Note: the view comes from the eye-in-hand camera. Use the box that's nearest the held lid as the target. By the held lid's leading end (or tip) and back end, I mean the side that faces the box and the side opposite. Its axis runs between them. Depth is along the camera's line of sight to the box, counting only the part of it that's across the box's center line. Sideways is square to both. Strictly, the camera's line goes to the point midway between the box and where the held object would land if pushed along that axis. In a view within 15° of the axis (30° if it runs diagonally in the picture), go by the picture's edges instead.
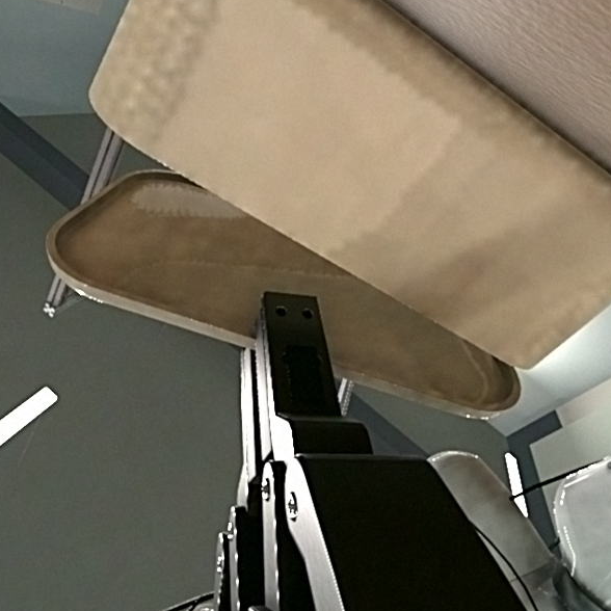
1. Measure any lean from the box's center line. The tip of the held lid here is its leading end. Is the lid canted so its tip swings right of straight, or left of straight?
Left
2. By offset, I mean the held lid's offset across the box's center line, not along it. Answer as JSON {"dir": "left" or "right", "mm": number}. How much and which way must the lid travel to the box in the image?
{"dir": "left", "mm": 3.5}
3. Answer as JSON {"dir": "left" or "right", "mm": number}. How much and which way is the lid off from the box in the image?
{"dir": "right", "mm": 3.5}
